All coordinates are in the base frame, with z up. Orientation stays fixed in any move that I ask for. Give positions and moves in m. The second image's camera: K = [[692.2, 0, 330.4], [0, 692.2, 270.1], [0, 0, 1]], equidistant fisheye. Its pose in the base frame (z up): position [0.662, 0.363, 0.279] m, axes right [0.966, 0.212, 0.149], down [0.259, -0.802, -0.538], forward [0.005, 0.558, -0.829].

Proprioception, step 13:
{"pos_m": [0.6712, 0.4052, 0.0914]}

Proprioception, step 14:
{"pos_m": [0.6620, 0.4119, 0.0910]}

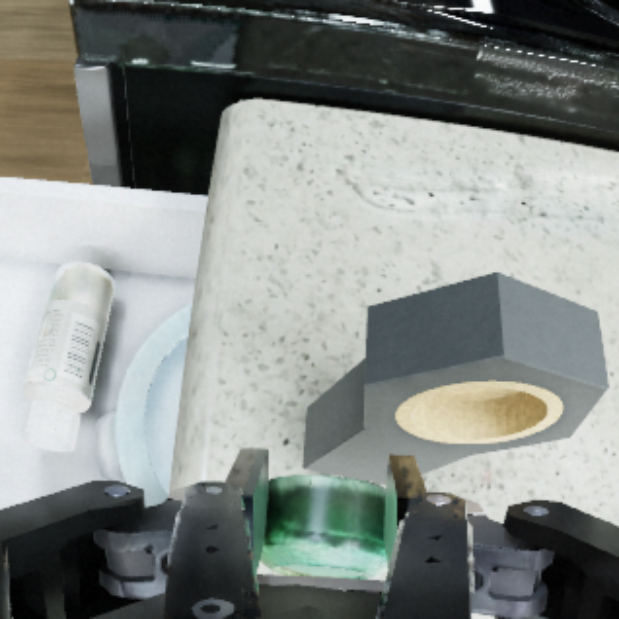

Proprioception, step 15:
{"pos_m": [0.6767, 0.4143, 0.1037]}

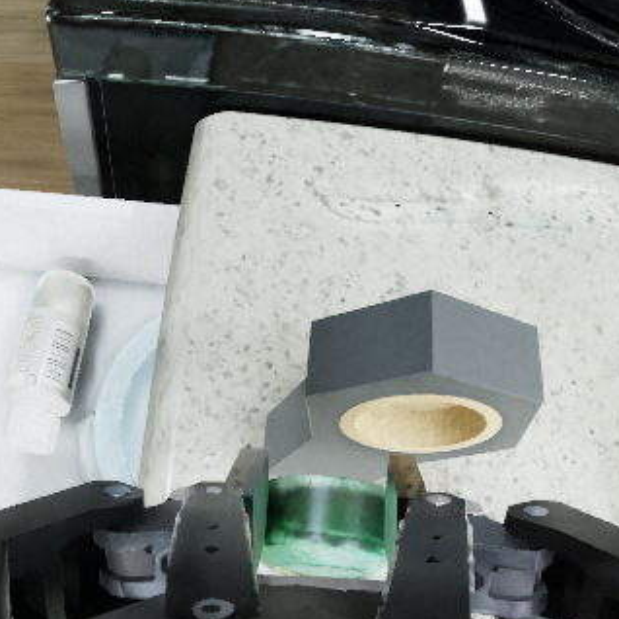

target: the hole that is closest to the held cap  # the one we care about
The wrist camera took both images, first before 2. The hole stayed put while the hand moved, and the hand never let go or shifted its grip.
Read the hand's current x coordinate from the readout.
0.6767 m
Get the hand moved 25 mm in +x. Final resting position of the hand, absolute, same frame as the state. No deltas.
[0.7017, 0.4143, 0.1037]
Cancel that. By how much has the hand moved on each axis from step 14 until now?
[0.0147, 0.0024, 0.0127]
